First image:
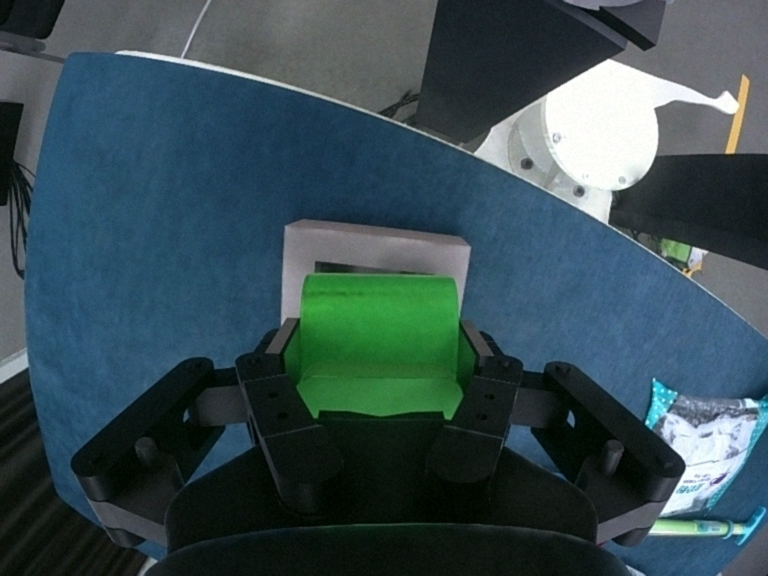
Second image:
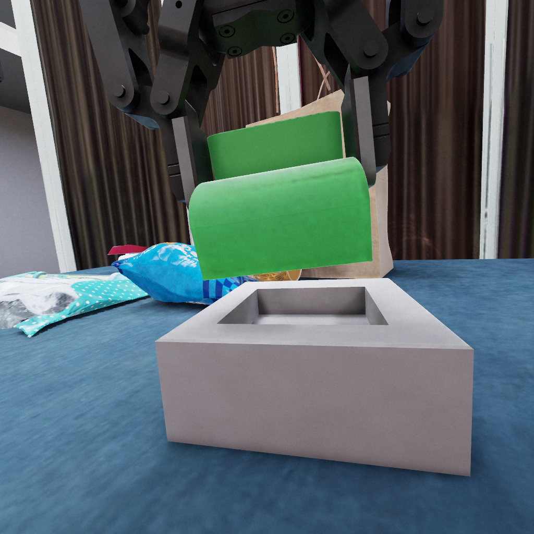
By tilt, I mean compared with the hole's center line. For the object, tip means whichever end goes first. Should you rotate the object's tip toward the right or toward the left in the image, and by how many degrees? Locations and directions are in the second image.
Toward the left, 4°
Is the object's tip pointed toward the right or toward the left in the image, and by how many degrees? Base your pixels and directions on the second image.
Toward the right, 4°
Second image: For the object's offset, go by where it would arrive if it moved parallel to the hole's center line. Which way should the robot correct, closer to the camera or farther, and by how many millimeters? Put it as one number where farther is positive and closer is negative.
+3.2 mm
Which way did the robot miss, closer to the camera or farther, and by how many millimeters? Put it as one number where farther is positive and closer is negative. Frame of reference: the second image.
-3.2 mm
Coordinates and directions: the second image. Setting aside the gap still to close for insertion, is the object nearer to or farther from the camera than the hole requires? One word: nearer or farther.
nearer
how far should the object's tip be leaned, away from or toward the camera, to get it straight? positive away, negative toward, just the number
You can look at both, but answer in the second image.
-11°
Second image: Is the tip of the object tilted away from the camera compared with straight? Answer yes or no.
yes
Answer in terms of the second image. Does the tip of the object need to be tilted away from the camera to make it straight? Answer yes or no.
no
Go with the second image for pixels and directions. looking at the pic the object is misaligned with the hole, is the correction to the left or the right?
to the right
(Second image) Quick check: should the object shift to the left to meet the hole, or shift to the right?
It should shift to the right.
